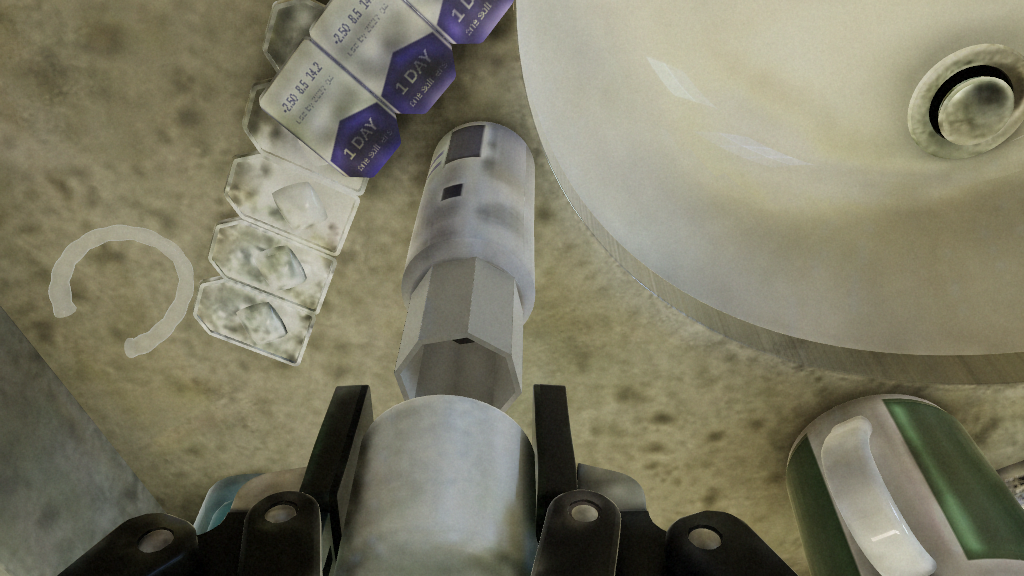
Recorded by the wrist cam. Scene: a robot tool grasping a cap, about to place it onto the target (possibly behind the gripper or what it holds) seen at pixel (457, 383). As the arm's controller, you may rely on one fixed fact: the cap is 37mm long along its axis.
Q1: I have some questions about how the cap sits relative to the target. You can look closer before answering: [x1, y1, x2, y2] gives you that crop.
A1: [230, 156, 650, 576]
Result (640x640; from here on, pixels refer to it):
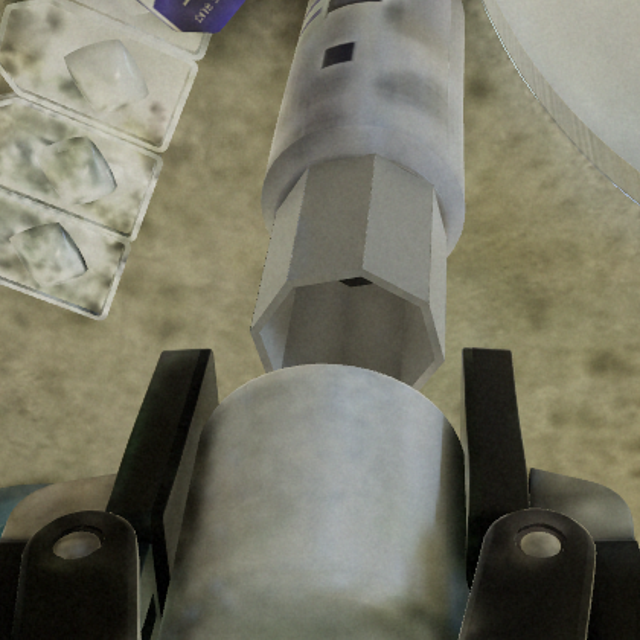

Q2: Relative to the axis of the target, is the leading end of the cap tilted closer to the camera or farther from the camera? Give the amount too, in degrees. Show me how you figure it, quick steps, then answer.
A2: If it were straight, the cap would be seen about 46° from end-on
It's seen about 42° from end-on
Its back end leans 46 - 42 = 4° closer to the camera, so its leading end points farther from the camera
Answer: Farther, 4°

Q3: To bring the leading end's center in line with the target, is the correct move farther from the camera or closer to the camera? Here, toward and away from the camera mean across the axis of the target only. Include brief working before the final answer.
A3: Leading end at [332, 459], target at [347, 346]
Gap along the axis ≈ 28.3 mm
Pushed straight on, it lands at [349, 324]
Its miss has a component of 22.0 px closer to the camera
Scale that way ≈ 5.06 px/mm
Offset = 22.0 / 5.06 = 4.3 mm
Answer: Farther

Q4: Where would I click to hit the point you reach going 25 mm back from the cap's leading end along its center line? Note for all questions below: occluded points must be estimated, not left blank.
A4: [315, 607]

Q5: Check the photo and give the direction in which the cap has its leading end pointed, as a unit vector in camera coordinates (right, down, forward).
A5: [0.01, -0.50, 0.87]
